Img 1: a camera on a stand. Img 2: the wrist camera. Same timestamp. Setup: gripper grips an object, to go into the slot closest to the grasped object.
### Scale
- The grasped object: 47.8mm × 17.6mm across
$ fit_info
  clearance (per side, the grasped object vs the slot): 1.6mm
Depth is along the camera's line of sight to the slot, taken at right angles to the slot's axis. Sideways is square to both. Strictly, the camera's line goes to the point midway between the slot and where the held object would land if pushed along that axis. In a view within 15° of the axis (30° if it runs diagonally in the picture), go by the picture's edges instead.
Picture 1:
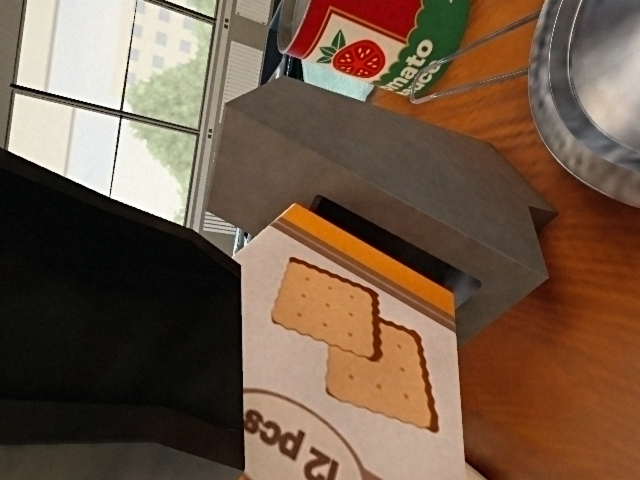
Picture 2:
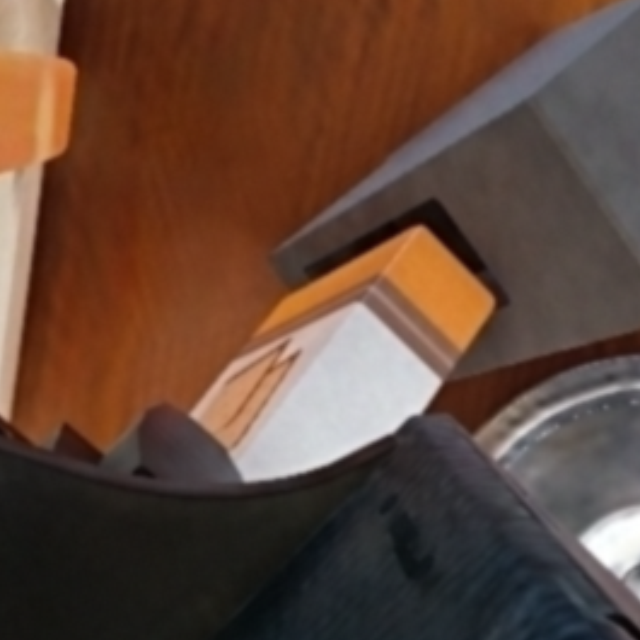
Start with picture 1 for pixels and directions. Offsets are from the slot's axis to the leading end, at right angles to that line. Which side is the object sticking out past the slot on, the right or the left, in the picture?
left

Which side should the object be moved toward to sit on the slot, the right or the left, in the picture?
right

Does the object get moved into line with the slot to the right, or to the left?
right

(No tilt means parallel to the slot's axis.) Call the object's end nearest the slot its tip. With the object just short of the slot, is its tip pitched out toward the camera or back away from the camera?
Back away from the camera

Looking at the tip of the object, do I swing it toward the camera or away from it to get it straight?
Toward

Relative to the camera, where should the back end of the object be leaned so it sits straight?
Away from the camera
